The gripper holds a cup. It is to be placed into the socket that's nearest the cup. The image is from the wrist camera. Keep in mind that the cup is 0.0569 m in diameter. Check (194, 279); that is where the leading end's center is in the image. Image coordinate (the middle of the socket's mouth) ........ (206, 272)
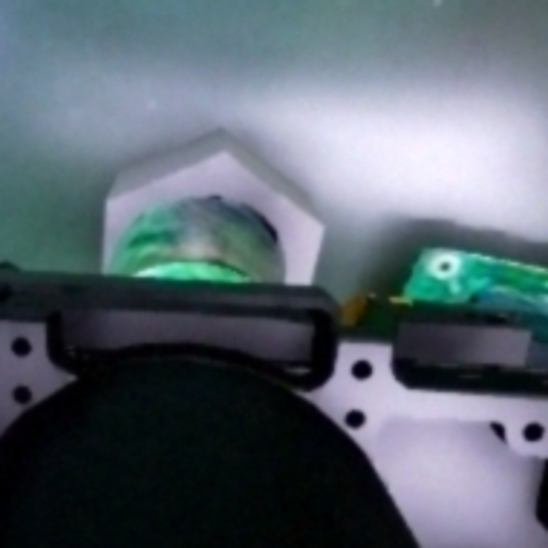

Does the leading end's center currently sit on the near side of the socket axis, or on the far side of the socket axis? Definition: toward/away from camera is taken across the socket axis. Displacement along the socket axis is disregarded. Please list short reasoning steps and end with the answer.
Leading end at (194, 279), socket at (206, 272)
Gap along the axis ≈ 25.2 mm
Pushed straight in, it lands at (195, 251)
Its miss has a component of 21.1 px to the near side
Scale that way ≈ 2.51 px/mm
Offset = 21.1 / 2.51 = 8.4 mm
=> Near side
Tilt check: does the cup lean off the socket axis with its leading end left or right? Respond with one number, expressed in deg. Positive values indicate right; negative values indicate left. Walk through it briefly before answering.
Leading end at (194, 279)
10 mm back along its center line: (193, 292)
If it were straight, that would be at (194, 292)
The difference has a component of 0.6 px left
At about 3.17 px/mm, that's 0.6 / 3.17 = 0.2 mm
Its tail end leans asin(0.2 / 10) = 1° that way, so its leading end points right
=> 1
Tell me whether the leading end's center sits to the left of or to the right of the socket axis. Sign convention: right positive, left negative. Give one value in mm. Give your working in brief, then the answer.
Leading end at (194, 279), socket at (206, 272)
Gap along the axis ≈ 25.2 mm
Pushed straight in, it lands at (195, 251)
Its miss has a component of 10.6 px left
Scale that way ≈ 2.71 px/mm
Offset = 10.6 / 2.71 = 3.9 mm
=> -3.9
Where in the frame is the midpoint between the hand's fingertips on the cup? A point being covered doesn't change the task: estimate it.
(189, 350)
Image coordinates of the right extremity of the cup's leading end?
(282, 279)
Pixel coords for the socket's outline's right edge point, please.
(286, 272)
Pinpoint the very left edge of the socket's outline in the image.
(127, 272)
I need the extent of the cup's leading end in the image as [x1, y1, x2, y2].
[109, 195, 282, 351]
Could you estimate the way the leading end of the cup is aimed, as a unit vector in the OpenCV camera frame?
[0.11, -0.48, 0.87]
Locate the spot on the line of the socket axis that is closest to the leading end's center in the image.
(206, 302)
